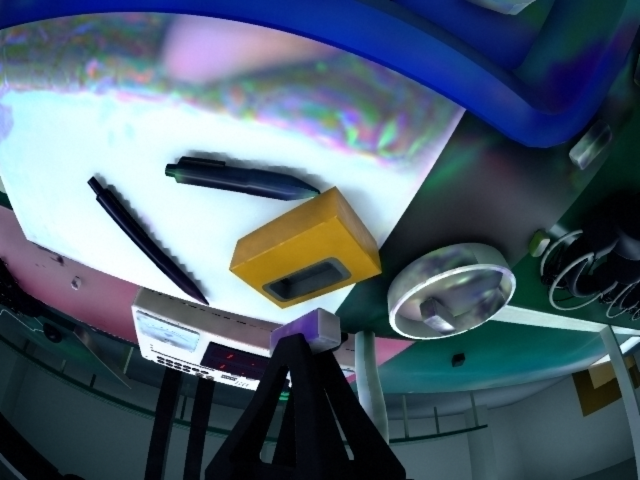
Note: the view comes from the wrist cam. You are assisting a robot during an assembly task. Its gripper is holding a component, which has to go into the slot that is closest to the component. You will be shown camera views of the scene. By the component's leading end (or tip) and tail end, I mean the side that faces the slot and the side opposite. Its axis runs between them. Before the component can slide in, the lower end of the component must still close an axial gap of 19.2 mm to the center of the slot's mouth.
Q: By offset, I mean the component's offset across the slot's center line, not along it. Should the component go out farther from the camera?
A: No

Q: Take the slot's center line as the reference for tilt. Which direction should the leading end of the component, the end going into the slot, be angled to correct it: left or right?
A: right

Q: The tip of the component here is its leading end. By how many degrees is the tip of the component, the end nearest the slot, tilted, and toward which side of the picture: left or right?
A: 3° to the left

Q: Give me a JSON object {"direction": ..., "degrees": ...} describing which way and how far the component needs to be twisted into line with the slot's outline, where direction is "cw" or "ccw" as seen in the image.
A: {"direction": "cw", "degrees": 11}

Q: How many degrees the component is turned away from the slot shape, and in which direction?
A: 11° counterclockwise

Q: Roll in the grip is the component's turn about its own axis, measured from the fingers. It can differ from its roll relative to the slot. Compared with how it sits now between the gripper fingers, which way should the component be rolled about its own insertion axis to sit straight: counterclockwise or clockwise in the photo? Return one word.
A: clockwise

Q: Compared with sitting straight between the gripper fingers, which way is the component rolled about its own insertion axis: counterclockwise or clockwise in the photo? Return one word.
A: counterclockwise
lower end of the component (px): (303, 323)
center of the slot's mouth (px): (304, 282)
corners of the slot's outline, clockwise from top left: (266, 286), (328, 260), (345, 277), (285, 300)
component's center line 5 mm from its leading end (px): (303, 332)
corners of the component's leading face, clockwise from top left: (269, 330), (319, 304), (340, 314), (290, 337)
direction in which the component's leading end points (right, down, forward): [-0.03, -0.72, 0.69]
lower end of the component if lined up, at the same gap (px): (302, 314)
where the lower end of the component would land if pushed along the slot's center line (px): (305, 291)
